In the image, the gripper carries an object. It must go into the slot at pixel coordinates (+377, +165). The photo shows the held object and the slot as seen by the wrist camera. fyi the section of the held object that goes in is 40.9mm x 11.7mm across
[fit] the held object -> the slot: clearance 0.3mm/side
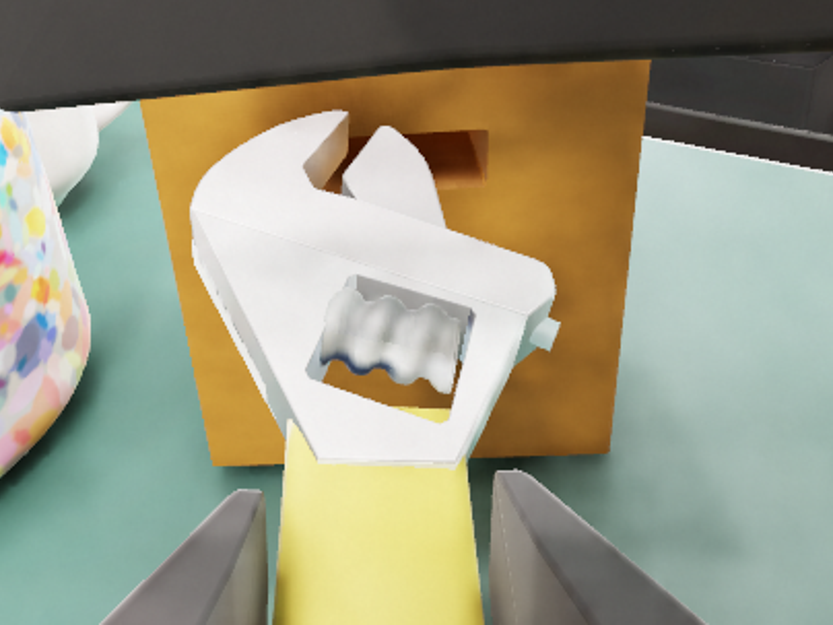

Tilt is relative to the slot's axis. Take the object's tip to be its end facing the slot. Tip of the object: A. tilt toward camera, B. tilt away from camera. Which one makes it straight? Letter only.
B

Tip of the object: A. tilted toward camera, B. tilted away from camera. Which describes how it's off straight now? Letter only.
A

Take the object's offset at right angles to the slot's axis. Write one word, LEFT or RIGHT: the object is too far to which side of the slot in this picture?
LEFT

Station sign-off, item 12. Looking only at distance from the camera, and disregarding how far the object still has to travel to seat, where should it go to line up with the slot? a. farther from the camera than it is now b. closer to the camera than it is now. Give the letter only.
a

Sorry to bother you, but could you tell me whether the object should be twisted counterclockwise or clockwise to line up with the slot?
Counterclockwise

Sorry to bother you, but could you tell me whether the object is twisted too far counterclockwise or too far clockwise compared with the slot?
Clockwise
